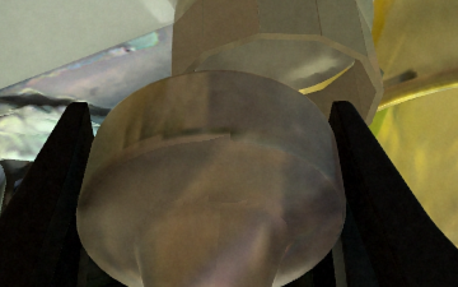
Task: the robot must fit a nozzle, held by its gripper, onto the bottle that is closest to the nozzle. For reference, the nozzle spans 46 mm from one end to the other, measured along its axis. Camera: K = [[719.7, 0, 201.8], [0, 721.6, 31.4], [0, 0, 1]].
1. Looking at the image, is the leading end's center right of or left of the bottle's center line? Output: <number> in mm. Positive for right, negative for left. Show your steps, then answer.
Leading end at [213, 157], bottle at [275, 104]
Gap along the axis ≈ 7.0 mm
Pushed straight on, it lands at [212, 125]
Its miss has a component of 63.8 px left
Scale that way ≈ 5.41 px/mm
Offset = 63.8 / 5.41 = 11.8 mm
Final answer: -11.8

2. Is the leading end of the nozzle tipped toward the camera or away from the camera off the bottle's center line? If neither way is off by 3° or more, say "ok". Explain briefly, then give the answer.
If it were straight, the nozzle would be seen about 57° from end-on
It's seen about 44° from end-on
Its rear end leans 57 - 44 = 13° toward the camera, so its leading end points away from the camera
Final answer: away

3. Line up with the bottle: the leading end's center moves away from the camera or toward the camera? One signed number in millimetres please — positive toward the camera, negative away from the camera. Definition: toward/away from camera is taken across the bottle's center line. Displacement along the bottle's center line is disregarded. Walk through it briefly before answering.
Leading end at [213, 157], bottle at [275, 104]
Gap along the axis ≈ 7.0 mm
Pushed straight on, it lands at [212, 125]
Its miss has a component of 17.4 px away from the camera
Scale that way ≈ 3.21 px/mm
Offset = 17.4 / 3.21 = 5.4 mm
Final answer: 5.4

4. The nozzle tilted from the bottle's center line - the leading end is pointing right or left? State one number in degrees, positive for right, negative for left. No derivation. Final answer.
-1
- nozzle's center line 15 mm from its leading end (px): [215, 221]
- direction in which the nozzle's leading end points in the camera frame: [-0.02, -0.57, 0.82]
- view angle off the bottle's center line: 53°
